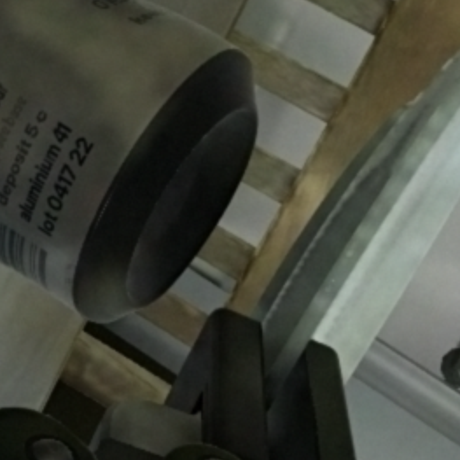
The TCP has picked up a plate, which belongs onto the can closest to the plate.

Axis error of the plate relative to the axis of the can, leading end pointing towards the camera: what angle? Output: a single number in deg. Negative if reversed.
0

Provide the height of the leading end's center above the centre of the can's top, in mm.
30.3 mm

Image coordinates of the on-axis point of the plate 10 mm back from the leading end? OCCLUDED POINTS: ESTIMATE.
(354, 299)

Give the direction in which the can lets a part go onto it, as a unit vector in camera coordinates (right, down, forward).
[-0.82, -0.54, 0.21]

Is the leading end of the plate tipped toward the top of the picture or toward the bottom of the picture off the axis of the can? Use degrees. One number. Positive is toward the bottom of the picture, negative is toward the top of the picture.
1

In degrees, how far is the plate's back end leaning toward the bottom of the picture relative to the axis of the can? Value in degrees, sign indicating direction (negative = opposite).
-1

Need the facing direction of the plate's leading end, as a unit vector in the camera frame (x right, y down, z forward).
[-0.82, -0.53, 0.20]

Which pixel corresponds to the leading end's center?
(312, 272)

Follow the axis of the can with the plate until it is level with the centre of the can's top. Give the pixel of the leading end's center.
(189, 193)

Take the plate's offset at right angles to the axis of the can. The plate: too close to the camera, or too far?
Too close

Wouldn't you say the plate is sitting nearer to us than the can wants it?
Yes

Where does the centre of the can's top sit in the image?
(189, 213)

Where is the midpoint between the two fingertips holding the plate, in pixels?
(248, 381)

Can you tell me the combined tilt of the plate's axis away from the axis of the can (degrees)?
1°
